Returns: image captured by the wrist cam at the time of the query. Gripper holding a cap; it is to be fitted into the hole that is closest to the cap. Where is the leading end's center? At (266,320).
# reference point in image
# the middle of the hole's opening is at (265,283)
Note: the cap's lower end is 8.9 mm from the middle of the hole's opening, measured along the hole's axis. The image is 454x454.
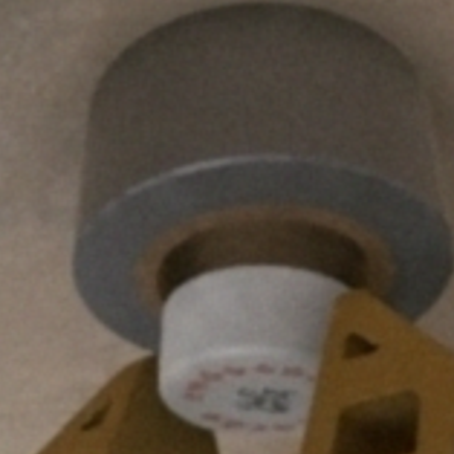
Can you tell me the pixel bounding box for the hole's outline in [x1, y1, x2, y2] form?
[156, 218, 373, 335]

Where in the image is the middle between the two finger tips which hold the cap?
(265,332)

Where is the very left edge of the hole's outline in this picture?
(156,288)

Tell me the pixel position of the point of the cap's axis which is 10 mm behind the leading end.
(264,382)

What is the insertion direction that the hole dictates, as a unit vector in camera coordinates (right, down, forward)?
[-0.07, -0.85, 0.52]

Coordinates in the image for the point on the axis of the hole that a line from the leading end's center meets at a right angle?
(267,332)

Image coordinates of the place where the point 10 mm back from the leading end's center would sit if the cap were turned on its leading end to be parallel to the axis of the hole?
(269,381)

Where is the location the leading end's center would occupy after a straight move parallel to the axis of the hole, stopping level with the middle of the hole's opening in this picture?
(264,270)

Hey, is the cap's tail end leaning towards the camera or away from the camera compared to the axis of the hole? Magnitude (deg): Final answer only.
0°

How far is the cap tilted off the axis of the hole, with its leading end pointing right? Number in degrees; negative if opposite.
4

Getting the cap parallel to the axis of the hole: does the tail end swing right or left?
right

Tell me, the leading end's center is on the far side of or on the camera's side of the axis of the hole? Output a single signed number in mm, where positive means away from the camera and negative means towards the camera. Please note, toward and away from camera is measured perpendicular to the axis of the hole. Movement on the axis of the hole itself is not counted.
-4

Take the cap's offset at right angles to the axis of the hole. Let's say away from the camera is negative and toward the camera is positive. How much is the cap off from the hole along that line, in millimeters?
+4 mm
